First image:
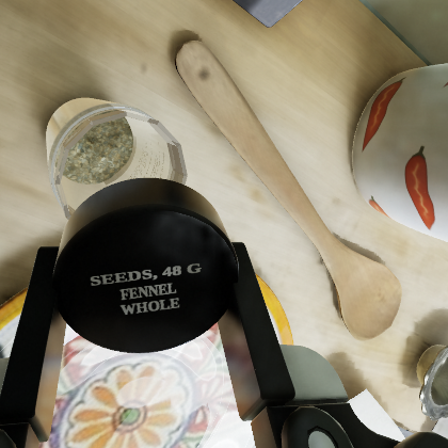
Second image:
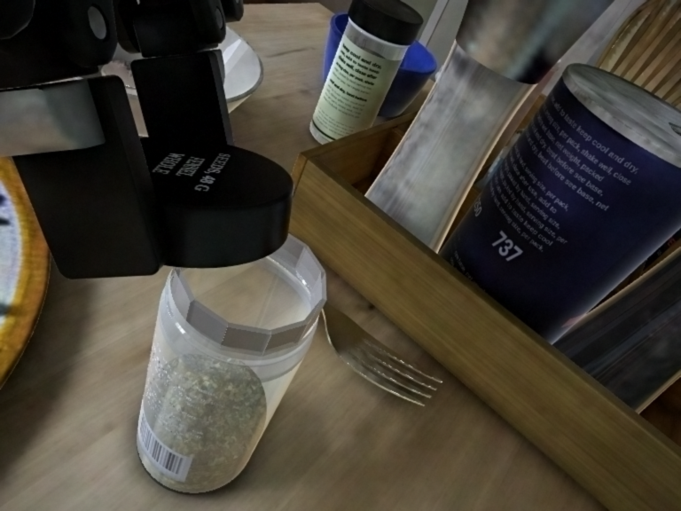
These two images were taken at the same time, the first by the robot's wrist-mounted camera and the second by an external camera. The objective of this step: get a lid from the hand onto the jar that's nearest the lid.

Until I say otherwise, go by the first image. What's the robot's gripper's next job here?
Swing the lid's back end 13° right and 11° up in the image, pivoting on its leading end. Move the lid 3 mm left and 19 mm up in the image. Then guide it straight on.
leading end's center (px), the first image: x=144, y=251
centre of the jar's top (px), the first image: x=125, y=179
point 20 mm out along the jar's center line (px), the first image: x=144, y=200
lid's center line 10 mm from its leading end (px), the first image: x=146, y=277
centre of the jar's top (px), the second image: x=255, y=270
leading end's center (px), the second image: x=192, y=219
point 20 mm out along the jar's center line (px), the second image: x=275, y=215
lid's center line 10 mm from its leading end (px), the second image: x=194, y=181
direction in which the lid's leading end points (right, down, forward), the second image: [-0.19, 0.87, 0.46]
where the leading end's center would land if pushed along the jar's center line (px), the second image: x=185, y=250
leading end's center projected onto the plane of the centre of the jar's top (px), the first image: x=134, y=235
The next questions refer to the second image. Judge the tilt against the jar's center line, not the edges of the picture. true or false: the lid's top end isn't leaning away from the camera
false
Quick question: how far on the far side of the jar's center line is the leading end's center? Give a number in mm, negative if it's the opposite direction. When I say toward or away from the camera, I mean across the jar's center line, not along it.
0
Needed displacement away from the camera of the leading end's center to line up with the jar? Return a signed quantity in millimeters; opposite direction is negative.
0
